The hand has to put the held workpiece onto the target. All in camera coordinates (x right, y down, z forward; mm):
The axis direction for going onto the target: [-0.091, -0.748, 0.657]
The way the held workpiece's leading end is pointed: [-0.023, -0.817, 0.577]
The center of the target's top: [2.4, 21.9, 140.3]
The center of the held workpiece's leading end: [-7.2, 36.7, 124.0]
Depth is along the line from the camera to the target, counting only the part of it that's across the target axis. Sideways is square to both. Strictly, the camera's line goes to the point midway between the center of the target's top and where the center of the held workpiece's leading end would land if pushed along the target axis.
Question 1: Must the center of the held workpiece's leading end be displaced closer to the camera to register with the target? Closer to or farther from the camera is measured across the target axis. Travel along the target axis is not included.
no
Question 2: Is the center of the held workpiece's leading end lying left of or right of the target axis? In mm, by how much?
11.5 mm left
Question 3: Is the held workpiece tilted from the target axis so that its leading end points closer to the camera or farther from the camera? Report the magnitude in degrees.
6 degrees closer
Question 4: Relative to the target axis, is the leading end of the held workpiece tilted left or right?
right
